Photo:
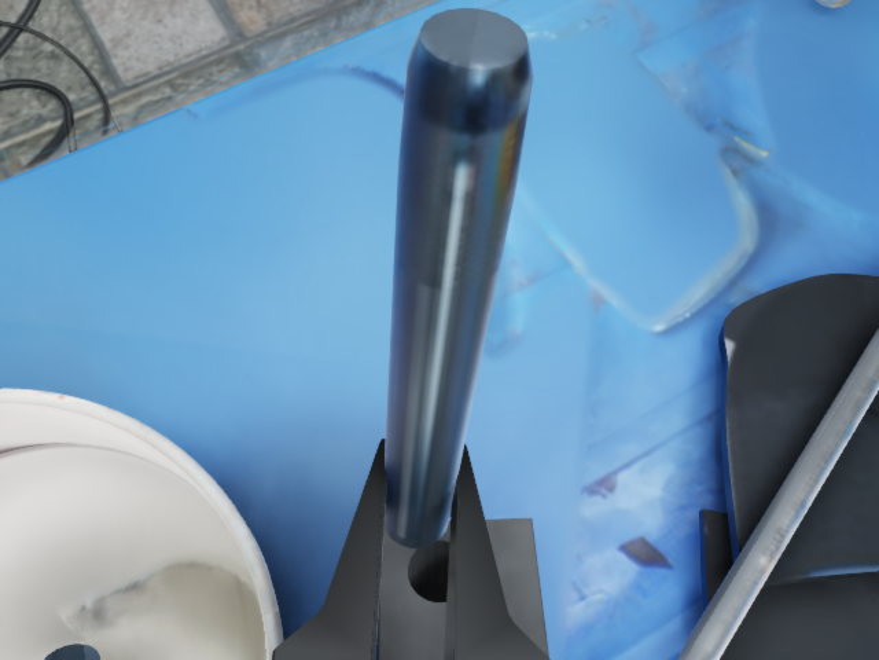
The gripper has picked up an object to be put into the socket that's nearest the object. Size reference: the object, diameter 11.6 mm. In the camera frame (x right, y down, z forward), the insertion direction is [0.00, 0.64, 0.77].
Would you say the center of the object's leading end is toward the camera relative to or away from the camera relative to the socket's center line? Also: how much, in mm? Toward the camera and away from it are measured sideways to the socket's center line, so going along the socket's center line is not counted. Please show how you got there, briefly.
Leading end at (415, 515), socket at (439, 570)
Gap along the axis ≈ 27.7 mm
Pushed straight in, it lands at (419, 578)
Its miss has a component of 7.2 px toward the camera
Scale that way ≈ 4.85 px/mm
Offset = 7.2 / 4.85 = 1.5 mm
=> 1.5 mm toward
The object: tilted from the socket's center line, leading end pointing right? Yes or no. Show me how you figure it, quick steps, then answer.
Leading end at (415, 515)
50 mm back along its center line: (436, 341)
If it were straight, that would be at (405, 330)
The difference has a component of 31.3 px right
At about 8.23 px/mm, that's 31.3 / 8.23 = 3.8 mm
Its rear end leans asin(3.8 / 50) = 4° that way, so its leading end points left
=> no
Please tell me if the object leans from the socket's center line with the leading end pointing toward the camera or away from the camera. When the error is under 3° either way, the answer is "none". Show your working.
Leading end at (415, 515)
50 mm back along its center line: (436, 341)
If it were straight, that would be at (405, 330)
The difference has a component of 11.5 px toward the camera
At about 6.38 px/mm, that's 11.5 / 6.38 = 1.8 mm
Its rear end leans asin(1.8 / 50) = 2° that way, so its leading end points away from the camera
=> none
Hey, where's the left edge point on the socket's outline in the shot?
(407, 571)
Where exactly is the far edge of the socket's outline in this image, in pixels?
(438, 540)
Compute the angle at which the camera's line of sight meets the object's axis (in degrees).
24
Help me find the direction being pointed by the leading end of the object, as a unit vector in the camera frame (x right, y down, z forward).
[-0.08, 0.61, 0.79]
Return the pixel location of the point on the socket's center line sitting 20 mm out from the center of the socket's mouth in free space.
(439, 526)
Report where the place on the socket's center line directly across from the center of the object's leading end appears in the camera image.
(439, 507)
